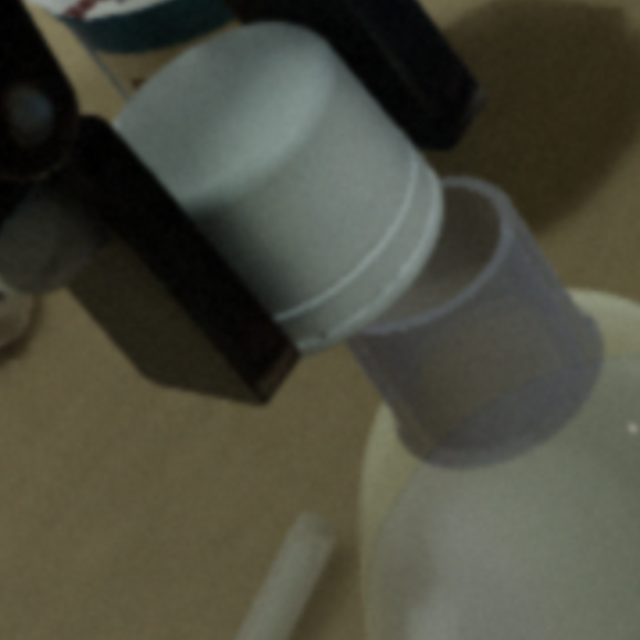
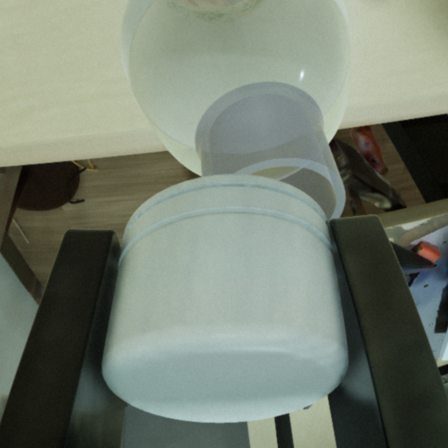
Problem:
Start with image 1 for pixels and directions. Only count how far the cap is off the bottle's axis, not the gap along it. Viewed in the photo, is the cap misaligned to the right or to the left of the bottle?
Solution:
Left

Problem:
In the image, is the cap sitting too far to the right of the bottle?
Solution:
No

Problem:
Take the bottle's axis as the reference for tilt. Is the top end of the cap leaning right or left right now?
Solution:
Left

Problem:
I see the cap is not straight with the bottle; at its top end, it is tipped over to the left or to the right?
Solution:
It is tipped to the left.

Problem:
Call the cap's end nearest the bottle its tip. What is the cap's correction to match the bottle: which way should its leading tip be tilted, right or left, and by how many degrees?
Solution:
Left, 4 degrees

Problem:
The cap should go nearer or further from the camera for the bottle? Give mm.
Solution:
Further, 2.8 mm.
